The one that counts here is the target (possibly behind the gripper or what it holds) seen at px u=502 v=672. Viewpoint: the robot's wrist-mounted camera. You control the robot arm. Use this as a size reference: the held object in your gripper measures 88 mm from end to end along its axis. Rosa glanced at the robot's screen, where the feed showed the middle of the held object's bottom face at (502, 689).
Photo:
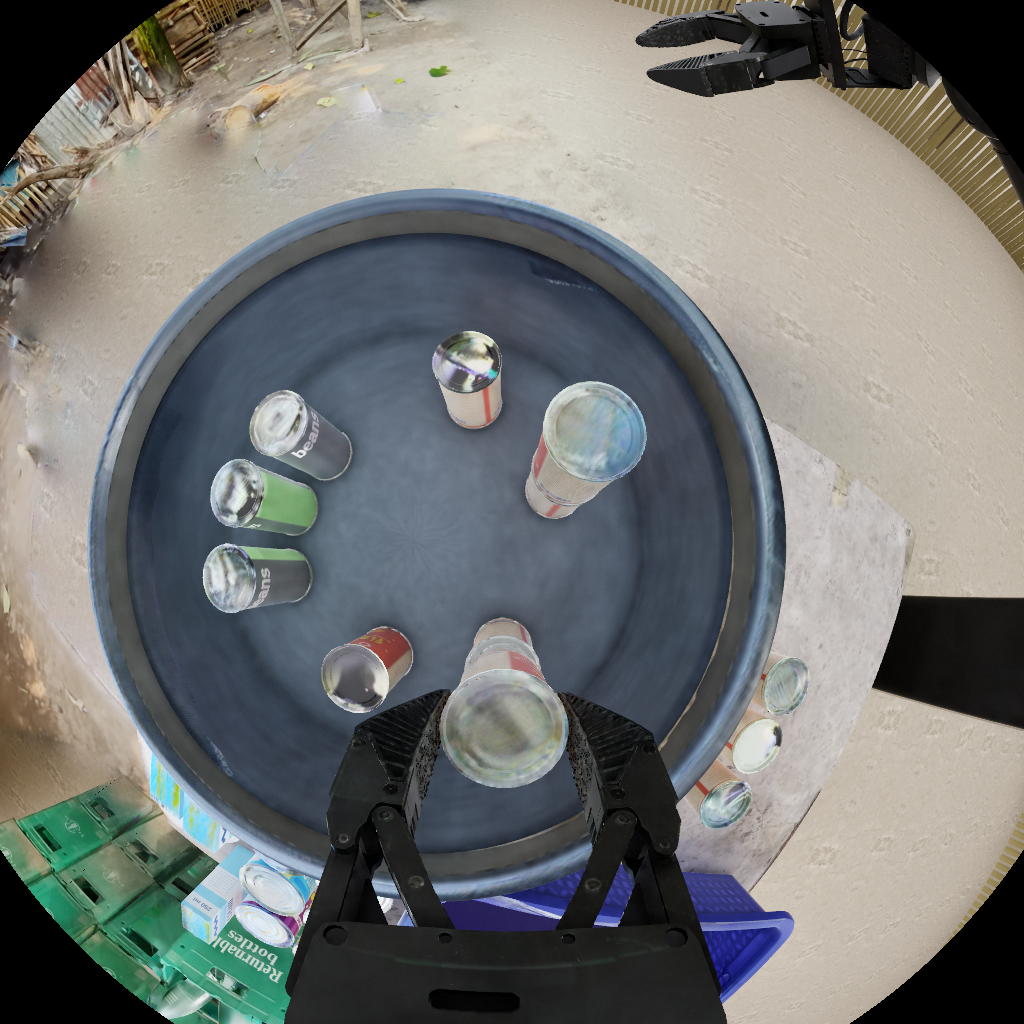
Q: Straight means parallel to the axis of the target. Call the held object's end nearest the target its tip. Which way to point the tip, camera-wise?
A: Toward the camera.
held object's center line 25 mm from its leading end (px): (503, 698)
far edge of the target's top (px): (502, 707)
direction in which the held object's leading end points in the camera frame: [-0.03, 0.22, 0.97]
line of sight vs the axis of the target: 15°

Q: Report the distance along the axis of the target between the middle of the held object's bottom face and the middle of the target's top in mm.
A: Hard to tell from this far: probably 7 to 37 mm. A closer look would settle it.
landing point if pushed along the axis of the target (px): (502, 675)
